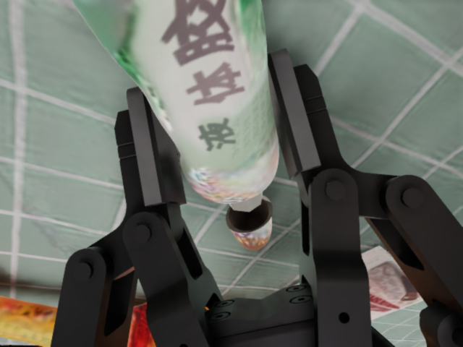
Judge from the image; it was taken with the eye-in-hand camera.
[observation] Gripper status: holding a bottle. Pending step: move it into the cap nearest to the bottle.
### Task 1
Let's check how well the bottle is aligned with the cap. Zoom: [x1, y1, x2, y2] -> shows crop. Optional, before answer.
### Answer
[150, 40, 360, 250]
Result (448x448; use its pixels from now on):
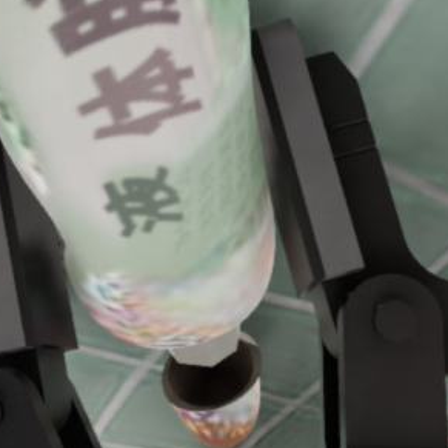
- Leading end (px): (203,328)
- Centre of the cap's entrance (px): (210,368)
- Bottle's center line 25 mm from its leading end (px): (178,259)
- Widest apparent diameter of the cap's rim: 87 px
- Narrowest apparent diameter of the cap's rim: 70 px
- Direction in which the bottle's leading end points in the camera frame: [0.22, 0.55, 0.81]
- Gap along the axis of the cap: 10.6 mm
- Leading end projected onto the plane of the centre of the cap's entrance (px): (214,357)
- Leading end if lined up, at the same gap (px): (198,339)
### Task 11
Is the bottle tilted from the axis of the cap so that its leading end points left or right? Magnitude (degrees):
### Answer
0°
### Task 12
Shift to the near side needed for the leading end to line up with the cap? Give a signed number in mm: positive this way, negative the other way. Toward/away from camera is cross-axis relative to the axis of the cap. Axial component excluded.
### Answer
2.4
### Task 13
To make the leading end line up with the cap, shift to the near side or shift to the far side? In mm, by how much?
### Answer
2.4 mm to the near side
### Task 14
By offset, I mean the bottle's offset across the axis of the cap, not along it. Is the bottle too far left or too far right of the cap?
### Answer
right
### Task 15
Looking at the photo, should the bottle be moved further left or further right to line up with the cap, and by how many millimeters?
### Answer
Further left, 1.8 mm
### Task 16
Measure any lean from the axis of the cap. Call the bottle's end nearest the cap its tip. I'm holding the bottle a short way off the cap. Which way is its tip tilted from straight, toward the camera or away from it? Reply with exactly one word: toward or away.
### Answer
away
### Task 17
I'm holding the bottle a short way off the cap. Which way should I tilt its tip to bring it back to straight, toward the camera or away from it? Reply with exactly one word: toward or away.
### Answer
toward
